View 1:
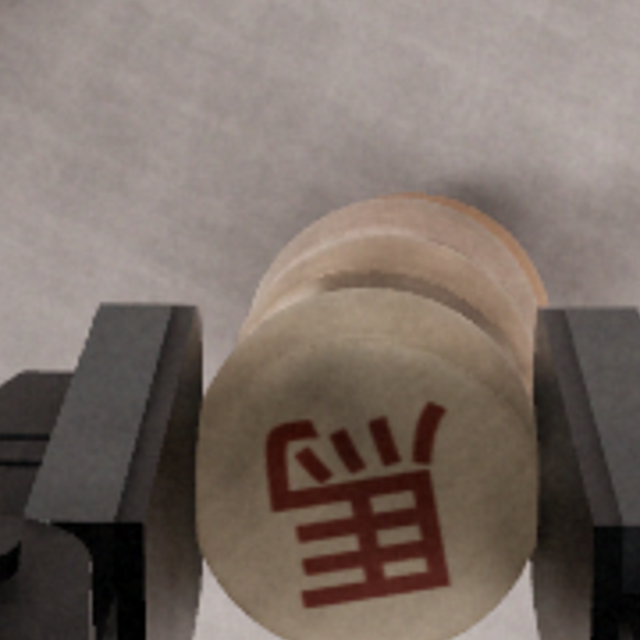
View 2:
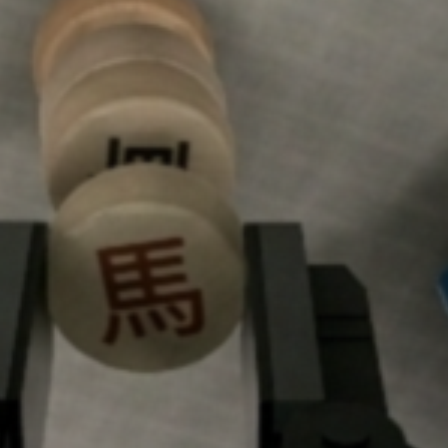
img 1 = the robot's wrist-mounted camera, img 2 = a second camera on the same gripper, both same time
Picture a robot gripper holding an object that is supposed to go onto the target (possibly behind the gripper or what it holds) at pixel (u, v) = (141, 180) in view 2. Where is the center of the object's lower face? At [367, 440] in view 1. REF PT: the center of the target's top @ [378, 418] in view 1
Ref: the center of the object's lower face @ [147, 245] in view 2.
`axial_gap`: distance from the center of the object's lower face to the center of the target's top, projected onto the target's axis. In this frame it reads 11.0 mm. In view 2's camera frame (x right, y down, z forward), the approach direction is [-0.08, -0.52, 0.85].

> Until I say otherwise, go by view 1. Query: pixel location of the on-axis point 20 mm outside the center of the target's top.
[349, 518]
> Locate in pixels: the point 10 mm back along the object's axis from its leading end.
[367, 501]
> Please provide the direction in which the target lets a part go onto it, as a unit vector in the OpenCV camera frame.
[0.10, -0.18, 0.98]
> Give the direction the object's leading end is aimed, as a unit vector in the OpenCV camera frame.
[0.00, -0.24, 0.97]
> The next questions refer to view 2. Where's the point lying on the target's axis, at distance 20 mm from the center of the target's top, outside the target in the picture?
[156, 273]
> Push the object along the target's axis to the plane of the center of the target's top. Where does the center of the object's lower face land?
[139, 195]
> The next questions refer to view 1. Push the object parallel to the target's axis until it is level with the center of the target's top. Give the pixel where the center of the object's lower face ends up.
[382, 389]
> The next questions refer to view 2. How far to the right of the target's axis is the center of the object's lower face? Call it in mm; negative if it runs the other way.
-1
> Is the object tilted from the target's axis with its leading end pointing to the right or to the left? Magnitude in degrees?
right, 5 degrees
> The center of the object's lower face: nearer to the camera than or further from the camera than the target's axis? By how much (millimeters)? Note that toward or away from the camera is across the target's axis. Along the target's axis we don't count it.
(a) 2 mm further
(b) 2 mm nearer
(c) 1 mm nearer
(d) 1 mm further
a
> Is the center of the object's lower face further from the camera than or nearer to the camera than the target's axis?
further
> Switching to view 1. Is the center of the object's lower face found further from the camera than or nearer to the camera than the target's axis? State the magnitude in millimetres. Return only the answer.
nearer, 2 mm
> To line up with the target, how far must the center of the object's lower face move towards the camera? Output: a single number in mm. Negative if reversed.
-2
